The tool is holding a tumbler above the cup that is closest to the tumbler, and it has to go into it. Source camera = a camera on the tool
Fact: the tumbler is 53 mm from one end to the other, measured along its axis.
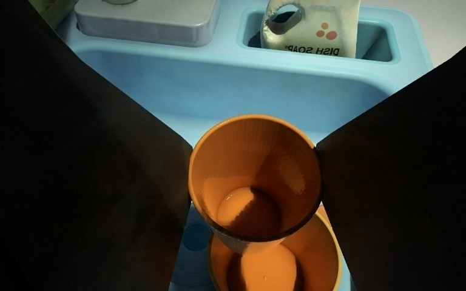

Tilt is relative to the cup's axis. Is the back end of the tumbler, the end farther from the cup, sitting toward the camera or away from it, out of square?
Toward the camera
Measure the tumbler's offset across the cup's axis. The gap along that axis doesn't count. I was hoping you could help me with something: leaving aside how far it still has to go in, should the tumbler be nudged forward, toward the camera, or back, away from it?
forward
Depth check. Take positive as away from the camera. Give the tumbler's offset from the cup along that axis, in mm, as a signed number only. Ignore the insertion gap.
+8.2
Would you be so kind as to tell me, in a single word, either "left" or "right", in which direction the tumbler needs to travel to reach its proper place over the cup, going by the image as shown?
right
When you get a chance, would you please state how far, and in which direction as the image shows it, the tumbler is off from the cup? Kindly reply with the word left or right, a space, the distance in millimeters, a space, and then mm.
left 13.7 mm
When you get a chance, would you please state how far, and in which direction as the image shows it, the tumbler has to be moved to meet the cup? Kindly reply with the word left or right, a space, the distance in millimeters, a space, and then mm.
right 13.7 mm
